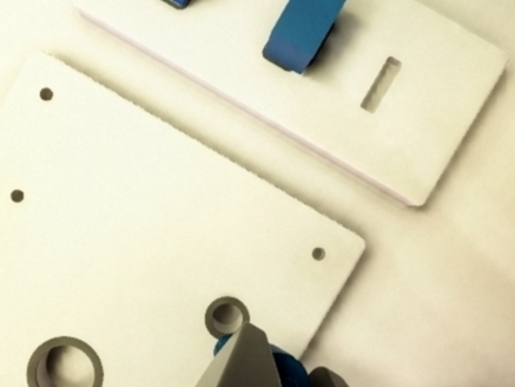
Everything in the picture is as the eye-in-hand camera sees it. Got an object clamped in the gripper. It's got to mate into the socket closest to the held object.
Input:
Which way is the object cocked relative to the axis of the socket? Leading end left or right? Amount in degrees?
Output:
Hard to tell from this view: probably between 23.0° left and 13.0° right. I'd look again from closer, or from another side.

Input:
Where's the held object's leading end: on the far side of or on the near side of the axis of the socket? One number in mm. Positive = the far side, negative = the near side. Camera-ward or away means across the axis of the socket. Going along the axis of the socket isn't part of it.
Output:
0.3

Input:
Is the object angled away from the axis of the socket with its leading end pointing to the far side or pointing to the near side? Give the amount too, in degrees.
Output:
Unclear from this view: somewhere between 3.0° to the near side and 33.0° to the far side. A closer look or another angle would help.
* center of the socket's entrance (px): [227, 318]
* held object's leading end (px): [230, 351]
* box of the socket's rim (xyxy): [211, 303, 242, 334]
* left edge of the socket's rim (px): [211, 320]
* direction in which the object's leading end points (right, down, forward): [-0.20, 0.10, 0.97]
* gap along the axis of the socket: 26.2 mm
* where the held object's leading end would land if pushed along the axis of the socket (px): [227, 319]
